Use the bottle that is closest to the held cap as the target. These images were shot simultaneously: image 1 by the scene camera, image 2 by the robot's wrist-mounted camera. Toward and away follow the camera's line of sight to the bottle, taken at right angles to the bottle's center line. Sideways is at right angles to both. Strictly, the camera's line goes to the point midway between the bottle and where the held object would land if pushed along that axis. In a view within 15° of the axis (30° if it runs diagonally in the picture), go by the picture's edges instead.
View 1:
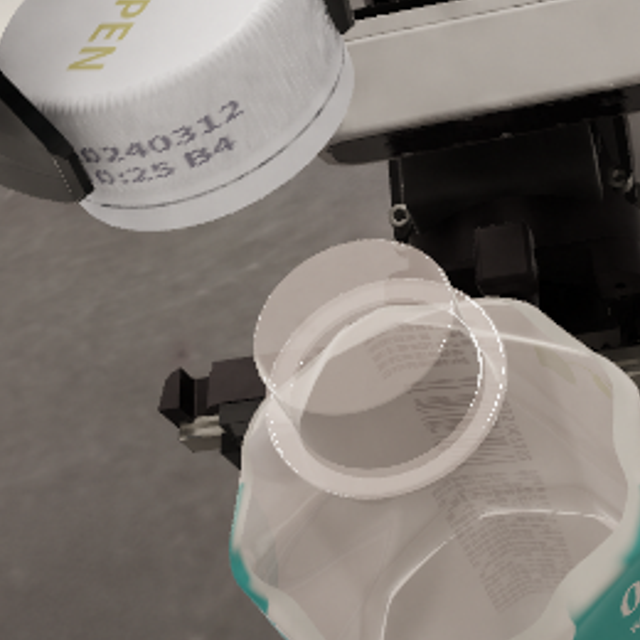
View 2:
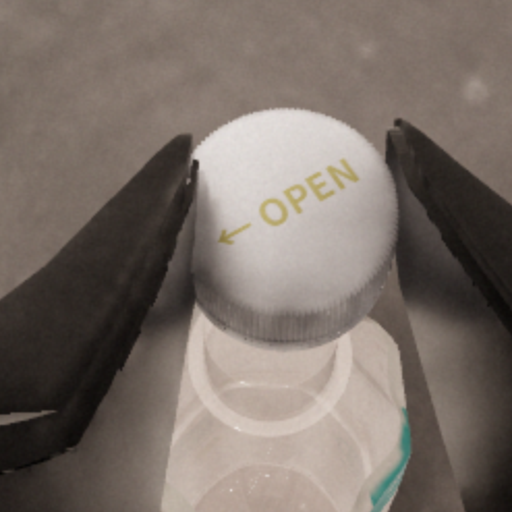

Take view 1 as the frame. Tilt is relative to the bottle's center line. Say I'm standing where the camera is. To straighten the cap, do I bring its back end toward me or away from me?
Toward
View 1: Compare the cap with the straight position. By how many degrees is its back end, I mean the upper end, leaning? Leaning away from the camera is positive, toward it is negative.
+6°
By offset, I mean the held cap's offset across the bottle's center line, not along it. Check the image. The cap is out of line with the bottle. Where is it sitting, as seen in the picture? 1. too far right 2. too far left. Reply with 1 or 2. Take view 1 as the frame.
2
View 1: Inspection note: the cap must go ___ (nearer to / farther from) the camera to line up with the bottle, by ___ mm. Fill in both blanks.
Nearer to, 3.6 mm
